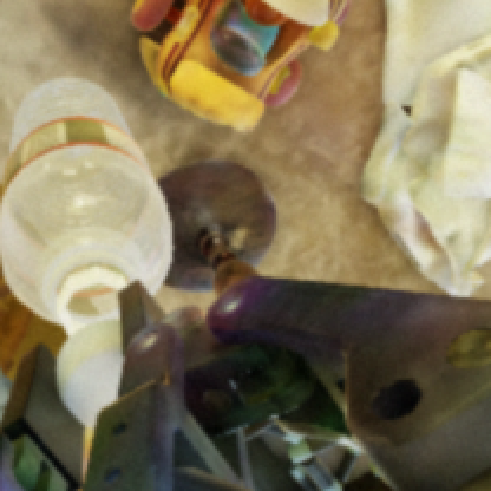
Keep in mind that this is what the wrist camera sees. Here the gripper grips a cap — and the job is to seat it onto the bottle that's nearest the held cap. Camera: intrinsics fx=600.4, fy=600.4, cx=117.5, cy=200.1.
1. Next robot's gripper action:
Move the cap 3.6 mm toward the viewer. Then push it straight on.
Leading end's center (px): (109, 363)
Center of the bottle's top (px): (97, 312)
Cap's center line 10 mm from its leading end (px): (114, 388)
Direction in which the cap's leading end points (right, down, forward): [-0.13, -0.39, 0.91]
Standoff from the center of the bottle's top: 19.0 mm
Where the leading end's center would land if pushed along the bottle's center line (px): (102, 321)
